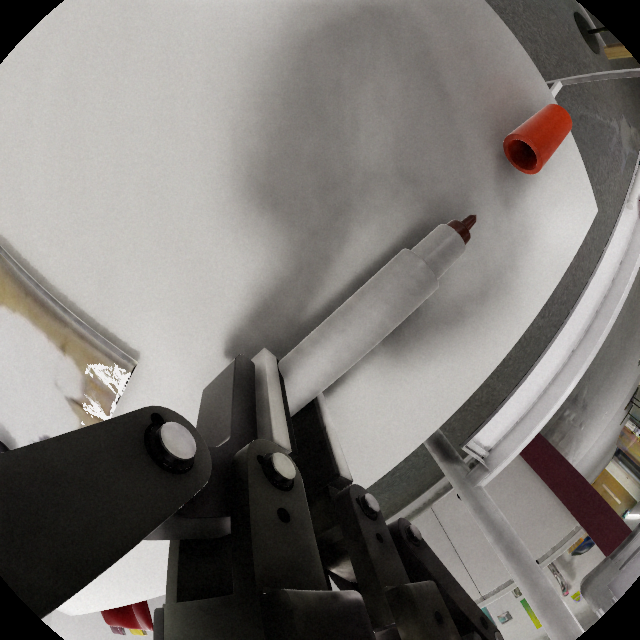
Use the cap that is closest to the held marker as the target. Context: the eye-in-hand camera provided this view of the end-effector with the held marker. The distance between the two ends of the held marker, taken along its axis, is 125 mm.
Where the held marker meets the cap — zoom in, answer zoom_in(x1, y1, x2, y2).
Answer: zoom_in(430, 90, 640, 300)
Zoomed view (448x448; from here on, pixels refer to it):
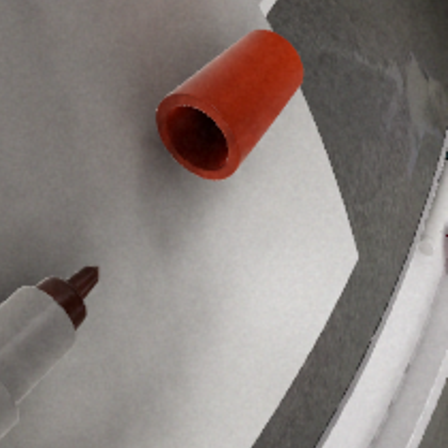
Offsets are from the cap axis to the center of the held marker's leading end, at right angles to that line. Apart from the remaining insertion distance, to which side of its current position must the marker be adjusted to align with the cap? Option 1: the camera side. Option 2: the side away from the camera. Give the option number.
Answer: 1
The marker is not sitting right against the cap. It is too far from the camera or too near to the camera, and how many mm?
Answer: Too far from the camera, by 3 mm.
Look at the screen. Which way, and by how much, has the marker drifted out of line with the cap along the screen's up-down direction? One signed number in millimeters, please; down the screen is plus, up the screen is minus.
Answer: +3 mm
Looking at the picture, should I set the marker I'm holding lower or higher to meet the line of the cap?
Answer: higher
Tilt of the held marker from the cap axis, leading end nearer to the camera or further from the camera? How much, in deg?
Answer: 0 degrees
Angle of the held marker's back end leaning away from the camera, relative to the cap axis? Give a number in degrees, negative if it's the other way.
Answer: 0
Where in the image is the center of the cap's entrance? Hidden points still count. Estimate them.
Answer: [195, 139]
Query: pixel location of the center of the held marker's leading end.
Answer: [99, 265]
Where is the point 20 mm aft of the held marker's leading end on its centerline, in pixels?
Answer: [11, 350]
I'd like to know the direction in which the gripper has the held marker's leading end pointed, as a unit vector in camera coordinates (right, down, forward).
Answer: [0.73, -0.67, -0.12]
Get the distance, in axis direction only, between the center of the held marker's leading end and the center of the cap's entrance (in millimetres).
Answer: 31 mm
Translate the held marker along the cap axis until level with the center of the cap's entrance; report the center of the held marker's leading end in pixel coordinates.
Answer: [201, 162]
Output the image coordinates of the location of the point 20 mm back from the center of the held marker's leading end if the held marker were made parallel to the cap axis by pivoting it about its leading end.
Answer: [11, 351]
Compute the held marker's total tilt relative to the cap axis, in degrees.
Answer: 0 degrees
